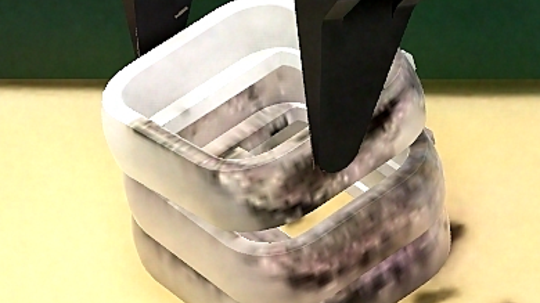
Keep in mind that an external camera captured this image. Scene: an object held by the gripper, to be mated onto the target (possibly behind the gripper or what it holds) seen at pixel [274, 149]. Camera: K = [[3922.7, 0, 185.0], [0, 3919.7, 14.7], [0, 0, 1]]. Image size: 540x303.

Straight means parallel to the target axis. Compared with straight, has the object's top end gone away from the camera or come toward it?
Away
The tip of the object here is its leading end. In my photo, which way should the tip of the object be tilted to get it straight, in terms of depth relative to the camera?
Away from the camera
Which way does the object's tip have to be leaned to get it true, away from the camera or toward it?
Away
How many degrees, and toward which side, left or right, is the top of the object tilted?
4 degrees, left
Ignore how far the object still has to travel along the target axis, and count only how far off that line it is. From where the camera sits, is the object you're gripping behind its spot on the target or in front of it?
In front
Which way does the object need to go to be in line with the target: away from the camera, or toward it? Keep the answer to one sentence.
It needs to go away from the camera.
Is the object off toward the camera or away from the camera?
toward the camera
